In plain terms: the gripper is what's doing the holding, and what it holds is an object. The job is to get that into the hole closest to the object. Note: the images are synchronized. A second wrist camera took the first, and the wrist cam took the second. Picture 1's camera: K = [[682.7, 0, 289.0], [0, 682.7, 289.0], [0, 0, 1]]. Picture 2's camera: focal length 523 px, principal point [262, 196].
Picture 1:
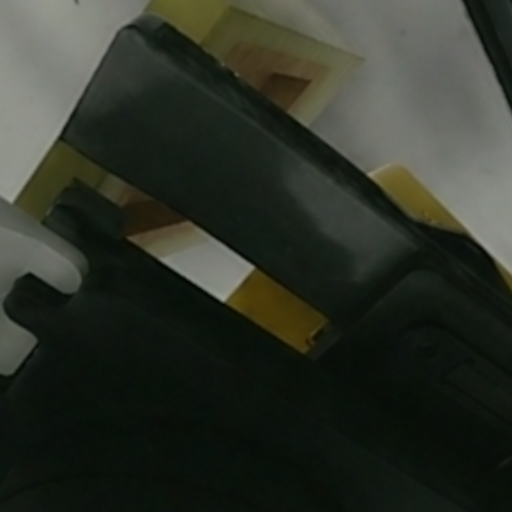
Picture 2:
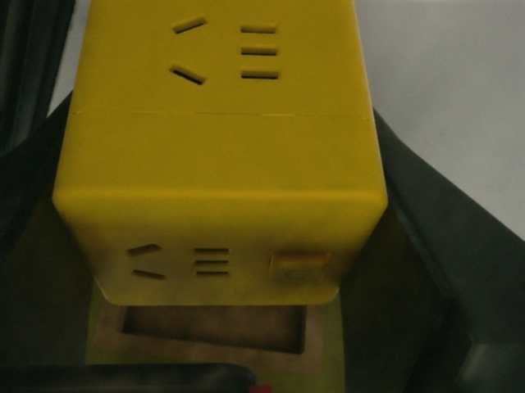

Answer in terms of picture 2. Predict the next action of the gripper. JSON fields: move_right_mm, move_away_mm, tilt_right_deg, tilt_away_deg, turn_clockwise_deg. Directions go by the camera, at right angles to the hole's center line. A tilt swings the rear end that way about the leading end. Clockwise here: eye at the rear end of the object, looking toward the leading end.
{"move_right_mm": 0.1, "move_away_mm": 0.3, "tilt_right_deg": 0, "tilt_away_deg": 0, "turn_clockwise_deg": 7}
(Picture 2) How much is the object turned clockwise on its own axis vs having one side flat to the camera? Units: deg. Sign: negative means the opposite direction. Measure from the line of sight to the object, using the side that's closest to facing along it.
-1
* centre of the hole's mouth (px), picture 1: [211, 156]
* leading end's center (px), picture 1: [295, 244]
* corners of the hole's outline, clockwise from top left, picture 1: [232, 63], [313, 80], [196, 218], [91, 246]
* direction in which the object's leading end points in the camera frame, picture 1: [-0.69, -0.72, 0.08]
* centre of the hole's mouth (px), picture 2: [222, 258]
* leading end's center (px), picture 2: [222, 211]
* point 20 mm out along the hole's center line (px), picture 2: [222, 233]
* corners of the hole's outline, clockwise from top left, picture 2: [152, 175], [313, 195], [304, 355], [113, 332]
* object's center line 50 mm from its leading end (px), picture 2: [224, 99]
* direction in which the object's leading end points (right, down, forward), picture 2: [-0.08, 0.50, 0.86]
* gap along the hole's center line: 35.8 mm
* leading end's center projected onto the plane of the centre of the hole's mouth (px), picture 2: [221, 258]
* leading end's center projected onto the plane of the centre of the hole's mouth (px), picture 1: [210, 156]
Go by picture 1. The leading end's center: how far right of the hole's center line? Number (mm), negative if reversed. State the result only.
0.0
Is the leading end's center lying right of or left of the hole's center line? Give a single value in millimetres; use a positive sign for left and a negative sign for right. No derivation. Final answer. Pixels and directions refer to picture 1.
0.0
